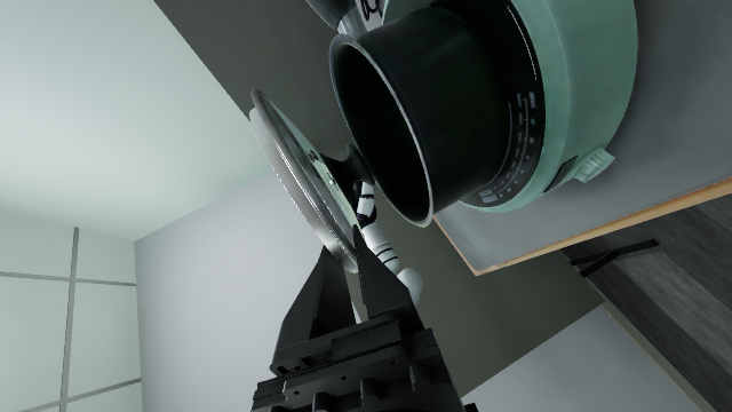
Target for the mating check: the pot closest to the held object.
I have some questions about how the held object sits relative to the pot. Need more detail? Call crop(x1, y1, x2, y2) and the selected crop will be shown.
crop(180, 0, 540, 360)
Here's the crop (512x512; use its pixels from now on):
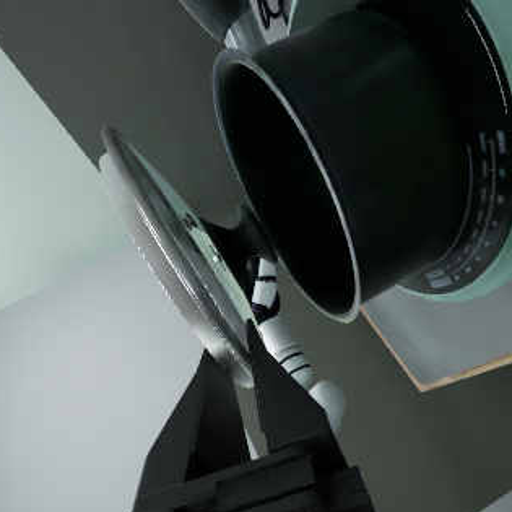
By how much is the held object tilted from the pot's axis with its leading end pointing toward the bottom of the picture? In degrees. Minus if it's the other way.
-3
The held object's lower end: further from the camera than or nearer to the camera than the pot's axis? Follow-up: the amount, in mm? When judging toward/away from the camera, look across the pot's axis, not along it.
Can't tell exactly from this view: probably between 14.0 mm nearer and 5.0 mm further. A closer look or another angle would help.
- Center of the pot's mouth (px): [280, 207]
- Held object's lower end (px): [263, 231]
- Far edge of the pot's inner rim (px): [260, 219]
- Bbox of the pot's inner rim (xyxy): [220, 64, 354, 313]
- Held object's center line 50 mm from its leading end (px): [202, 268]
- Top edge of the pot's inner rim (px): [220, 83]
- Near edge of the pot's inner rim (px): [324, 179]
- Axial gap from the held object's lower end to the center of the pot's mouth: 19.3 mm
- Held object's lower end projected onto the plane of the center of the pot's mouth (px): [287, 219]
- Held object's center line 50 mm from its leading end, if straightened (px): [200, 264]
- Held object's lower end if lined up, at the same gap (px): [256, 219]
